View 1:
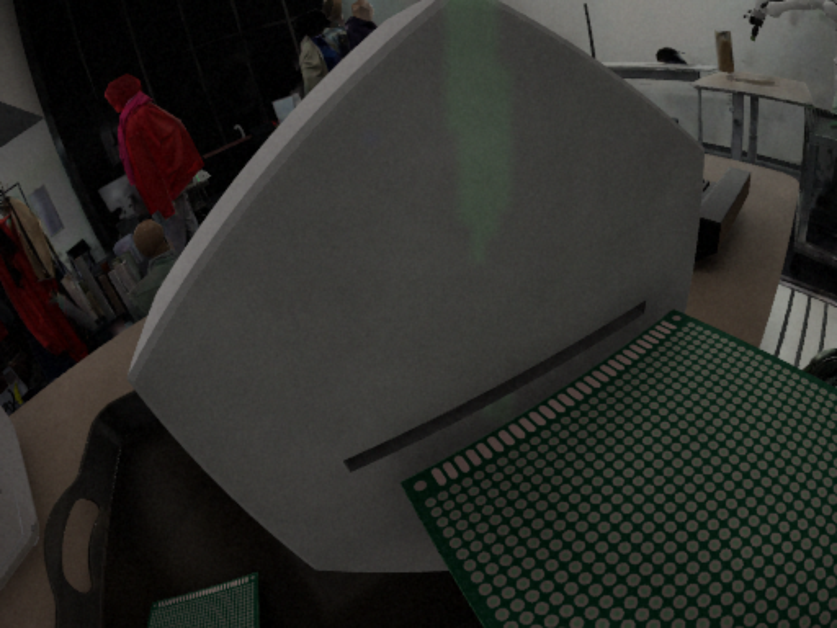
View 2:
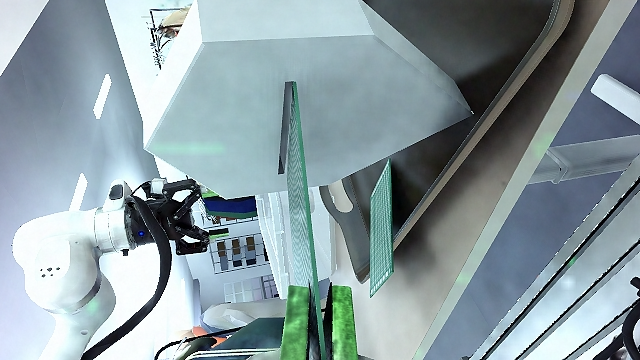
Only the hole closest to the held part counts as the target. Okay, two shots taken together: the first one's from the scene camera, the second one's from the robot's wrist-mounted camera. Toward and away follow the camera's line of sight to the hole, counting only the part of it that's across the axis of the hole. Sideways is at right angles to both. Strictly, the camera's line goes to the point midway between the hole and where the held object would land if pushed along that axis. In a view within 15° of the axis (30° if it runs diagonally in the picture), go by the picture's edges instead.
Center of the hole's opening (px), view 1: [521, 380]
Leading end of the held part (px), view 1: [564, 388]
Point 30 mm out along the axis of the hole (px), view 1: [613, 474]
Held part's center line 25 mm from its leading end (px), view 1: [649, 452]
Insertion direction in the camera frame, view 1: [-0.39, -0.46, 0.80]
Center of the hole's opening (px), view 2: [284, 135]
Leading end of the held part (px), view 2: [290, 136]
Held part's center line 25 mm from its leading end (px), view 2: [293, 173]
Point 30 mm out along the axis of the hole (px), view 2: [295, 178]
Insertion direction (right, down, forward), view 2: [-0.24, -0.84, 0.49]
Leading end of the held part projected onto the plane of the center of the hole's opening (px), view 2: [288, 127]
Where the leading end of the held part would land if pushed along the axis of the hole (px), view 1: [546, 371]
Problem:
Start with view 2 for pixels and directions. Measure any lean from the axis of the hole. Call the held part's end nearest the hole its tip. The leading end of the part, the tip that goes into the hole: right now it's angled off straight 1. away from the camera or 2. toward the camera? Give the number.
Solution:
1
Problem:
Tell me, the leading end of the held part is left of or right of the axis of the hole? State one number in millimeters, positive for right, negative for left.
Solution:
3.1
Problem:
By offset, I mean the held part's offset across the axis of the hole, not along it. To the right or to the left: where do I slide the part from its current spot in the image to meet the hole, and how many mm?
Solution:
To the left, 3.1 mm
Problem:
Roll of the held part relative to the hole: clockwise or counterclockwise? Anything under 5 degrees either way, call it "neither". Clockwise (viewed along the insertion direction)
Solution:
neither
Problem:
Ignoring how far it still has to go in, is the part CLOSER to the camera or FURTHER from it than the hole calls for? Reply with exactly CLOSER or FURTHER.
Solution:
CLOSER
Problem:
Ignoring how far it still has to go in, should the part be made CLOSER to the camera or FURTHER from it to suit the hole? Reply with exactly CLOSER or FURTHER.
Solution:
FURTHER
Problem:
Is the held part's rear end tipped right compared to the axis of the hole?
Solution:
No
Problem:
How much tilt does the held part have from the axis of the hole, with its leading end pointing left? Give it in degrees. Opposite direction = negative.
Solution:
-7
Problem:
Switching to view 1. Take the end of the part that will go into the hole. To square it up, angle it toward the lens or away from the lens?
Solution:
Toward the lens
